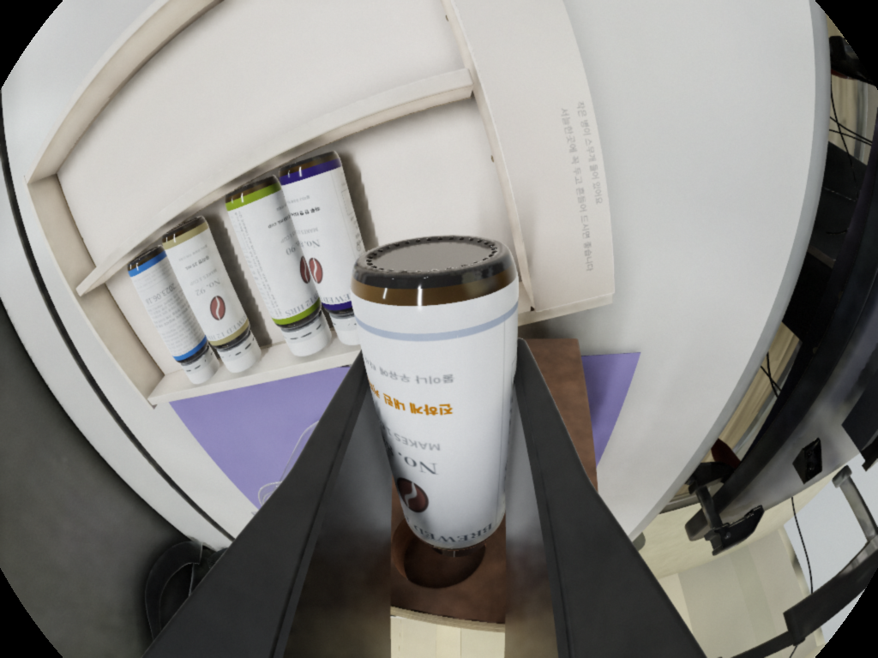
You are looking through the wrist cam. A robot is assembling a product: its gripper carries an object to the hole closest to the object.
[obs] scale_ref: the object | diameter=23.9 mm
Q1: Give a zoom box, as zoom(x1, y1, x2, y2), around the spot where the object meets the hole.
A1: zoom(260, 120, 750, 610)
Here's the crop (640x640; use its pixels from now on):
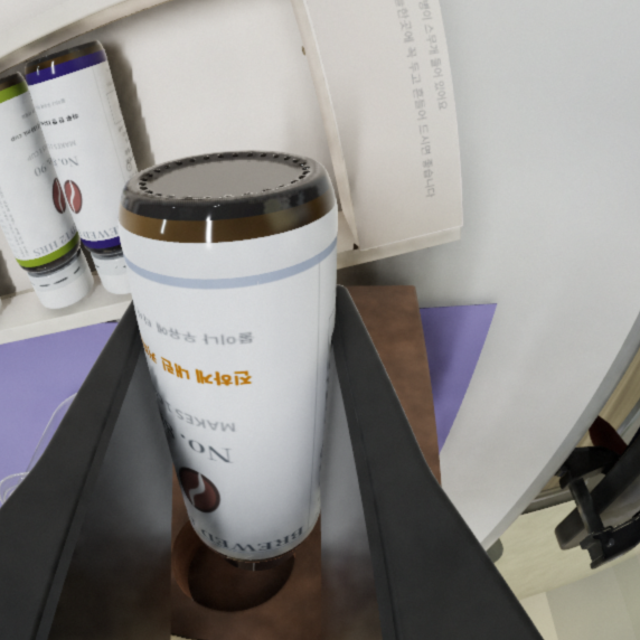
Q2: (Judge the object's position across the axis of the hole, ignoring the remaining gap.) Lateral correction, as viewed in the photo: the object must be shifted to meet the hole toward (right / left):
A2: Left
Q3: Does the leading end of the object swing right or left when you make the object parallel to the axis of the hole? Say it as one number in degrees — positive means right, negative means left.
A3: 6.0
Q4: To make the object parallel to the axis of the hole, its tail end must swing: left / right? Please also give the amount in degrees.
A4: Left, 6.0°
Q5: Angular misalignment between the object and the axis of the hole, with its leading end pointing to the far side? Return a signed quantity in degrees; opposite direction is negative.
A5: -4.9
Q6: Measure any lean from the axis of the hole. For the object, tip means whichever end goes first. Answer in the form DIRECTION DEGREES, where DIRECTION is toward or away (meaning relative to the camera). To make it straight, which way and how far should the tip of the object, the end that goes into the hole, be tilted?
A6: away 4.9
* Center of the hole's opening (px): (232, 554)
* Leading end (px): (256, 532)
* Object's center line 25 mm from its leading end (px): (249, 456)
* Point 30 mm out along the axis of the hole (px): (204, 494)
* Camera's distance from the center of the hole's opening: 10.5 cm
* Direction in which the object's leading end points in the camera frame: [0.08, 0.89, 0.46]
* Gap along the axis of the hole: 11.4 mm
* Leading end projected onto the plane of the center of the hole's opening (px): (262, 551)
